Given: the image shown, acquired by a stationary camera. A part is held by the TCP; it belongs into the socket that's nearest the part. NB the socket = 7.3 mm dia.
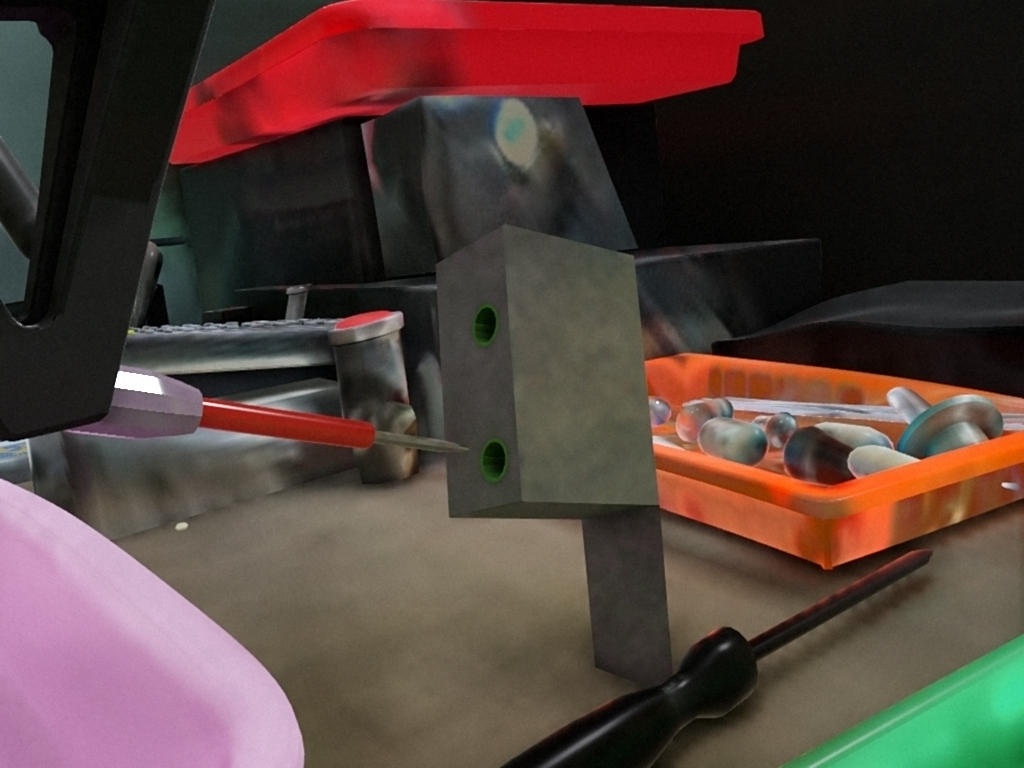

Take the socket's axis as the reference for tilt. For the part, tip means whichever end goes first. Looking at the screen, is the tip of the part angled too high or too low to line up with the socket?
Too low
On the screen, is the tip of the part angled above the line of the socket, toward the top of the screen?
No
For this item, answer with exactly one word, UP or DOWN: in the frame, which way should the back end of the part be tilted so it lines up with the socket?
DOWN
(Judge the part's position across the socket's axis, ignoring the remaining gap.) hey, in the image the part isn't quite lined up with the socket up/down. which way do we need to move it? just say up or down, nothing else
down
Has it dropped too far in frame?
No
